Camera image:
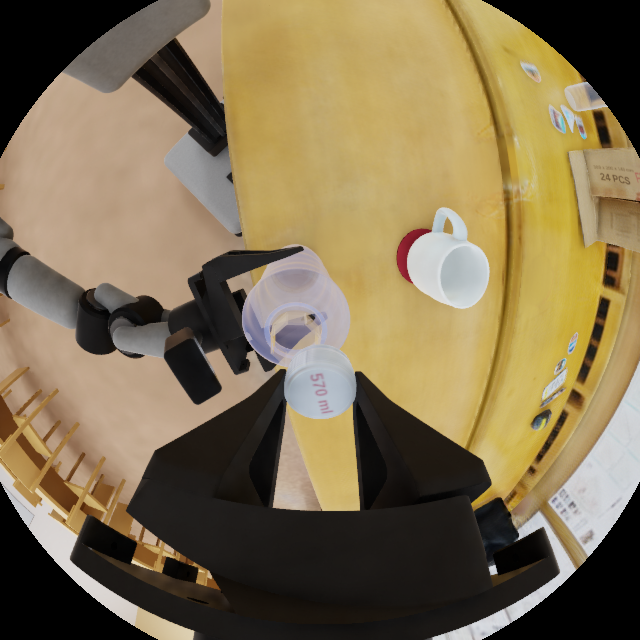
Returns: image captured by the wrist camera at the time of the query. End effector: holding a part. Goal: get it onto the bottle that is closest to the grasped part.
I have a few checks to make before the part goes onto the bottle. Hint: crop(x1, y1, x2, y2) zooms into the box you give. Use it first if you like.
crop(240, 280, 390, 430)
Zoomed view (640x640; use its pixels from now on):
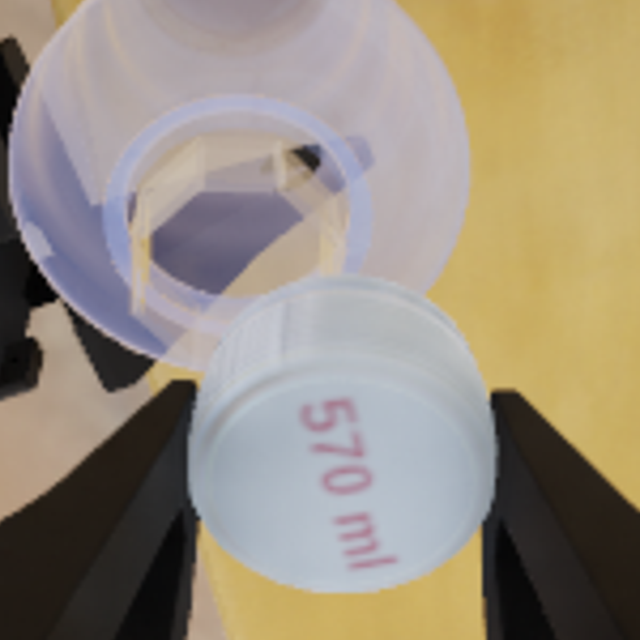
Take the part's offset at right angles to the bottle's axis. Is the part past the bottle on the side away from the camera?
Yes
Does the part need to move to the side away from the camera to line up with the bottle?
No
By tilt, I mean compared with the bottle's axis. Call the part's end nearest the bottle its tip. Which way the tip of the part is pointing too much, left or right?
It points too much to the right.
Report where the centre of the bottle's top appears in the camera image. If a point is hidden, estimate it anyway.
[237, 280]
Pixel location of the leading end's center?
[343, 391]
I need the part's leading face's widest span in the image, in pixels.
270 px
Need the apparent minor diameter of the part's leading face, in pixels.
223 px
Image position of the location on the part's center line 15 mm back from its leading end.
[342, 469]
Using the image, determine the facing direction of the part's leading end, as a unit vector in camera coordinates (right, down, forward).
[0.01, -0.37, 0.93]
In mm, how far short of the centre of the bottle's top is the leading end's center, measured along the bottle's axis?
10.2 mm
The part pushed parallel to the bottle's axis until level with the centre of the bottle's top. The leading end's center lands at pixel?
[335, 347]
